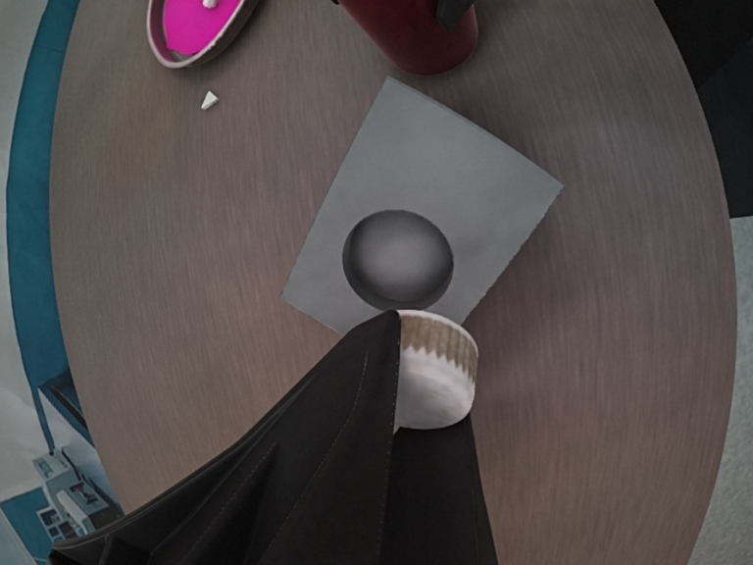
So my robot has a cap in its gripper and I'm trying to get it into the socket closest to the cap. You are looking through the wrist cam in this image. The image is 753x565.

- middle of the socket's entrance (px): [396, 264]
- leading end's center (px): [417, 350]
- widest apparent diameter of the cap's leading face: 121 px
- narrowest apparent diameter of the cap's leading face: 72 px
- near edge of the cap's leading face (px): [432, 312]
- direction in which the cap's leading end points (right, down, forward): [0.23, -0.67, 0.70]
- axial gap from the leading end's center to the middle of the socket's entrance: 31.1 mm
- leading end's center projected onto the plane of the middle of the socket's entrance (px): [428, 293]
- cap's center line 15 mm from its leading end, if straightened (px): [408, 391]
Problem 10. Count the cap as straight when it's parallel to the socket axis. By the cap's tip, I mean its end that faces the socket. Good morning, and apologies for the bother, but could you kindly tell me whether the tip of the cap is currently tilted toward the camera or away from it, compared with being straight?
Toward
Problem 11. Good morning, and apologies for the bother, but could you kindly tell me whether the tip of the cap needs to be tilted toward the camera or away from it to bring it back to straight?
Away
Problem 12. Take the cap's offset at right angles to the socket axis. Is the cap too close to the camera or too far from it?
Too far
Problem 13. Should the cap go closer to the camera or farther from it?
Closer
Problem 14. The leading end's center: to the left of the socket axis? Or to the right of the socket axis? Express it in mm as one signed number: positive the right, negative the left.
12.2
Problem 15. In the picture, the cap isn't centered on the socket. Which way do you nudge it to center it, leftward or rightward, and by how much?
Leftward, 12.2 mm
